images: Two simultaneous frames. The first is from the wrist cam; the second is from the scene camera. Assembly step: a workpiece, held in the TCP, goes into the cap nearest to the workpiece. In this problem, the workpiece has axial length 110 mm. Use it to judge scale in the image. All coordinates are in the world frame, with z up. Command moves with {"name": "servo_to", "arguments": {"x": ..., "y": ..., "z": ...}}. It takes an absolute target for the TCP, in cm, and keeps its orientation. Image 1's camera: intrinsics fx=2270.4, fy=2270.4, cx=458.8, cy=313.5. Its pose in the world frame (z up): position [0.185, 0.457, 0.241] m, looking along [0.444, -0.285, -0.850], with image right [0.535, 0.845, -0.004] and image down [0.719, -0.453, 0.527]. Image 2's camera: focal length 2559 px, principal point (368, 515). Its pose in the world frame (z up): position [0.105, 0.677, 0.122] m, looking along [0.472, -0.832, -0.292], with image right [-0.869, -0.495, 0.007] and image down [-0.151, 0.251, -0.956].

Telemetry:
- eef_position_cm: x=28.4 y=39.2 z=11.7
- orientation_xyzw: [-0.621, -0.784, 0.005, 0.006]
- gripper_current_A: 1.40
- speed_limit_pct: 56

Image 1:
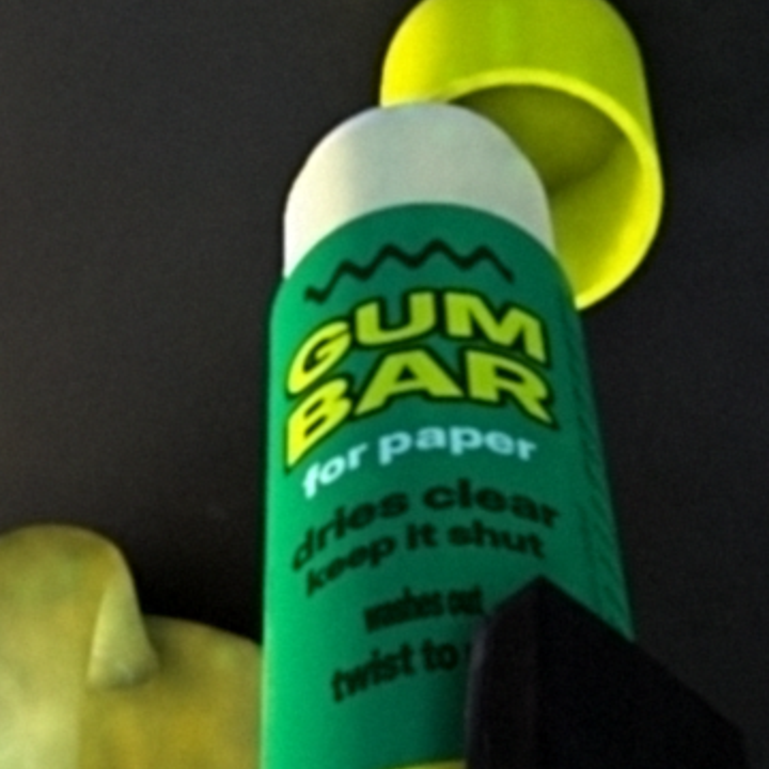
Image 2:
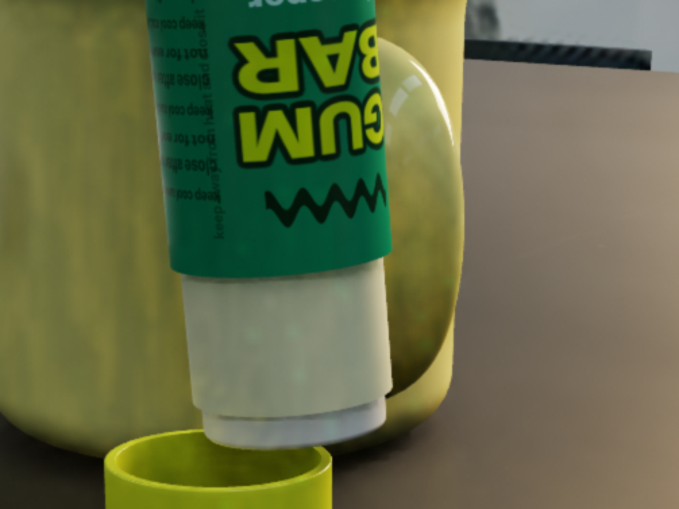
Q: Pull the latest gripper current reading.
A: 1.40 A
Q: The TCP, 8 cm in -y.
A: {"name": "servo_to", "arguments": {"x": 28.4, "y": 31.2, "z": 11.7}}
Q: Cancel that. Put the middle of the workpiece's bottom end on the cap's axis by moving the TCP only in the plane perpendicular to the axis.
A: {"name": "servo_to", "arguments": {"x": 29.1, "y": 40.0, "z": 11.7}}
